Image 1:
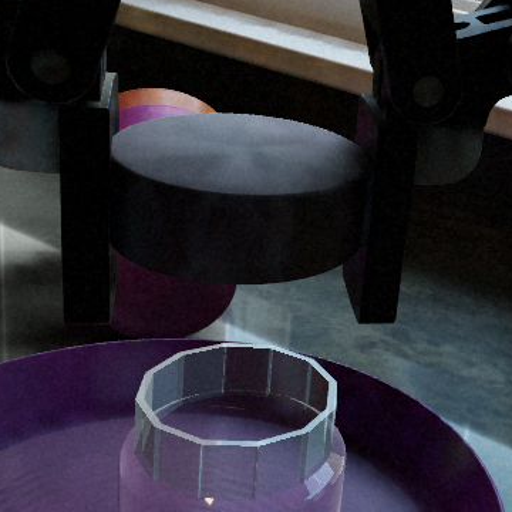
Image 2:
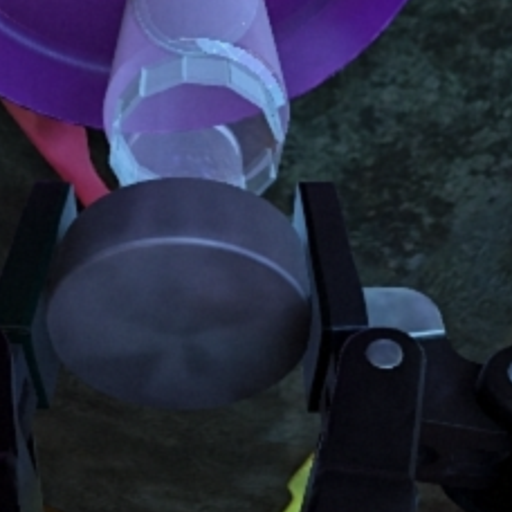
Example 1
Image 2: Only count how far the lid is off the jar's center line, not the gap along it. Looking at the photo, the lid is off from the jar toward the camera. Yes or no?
No

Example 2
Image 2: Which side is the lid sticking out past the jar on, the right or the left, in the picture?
left

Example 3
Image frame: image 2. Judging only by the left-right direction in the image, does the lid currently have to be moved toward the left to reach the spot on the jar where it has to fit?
No
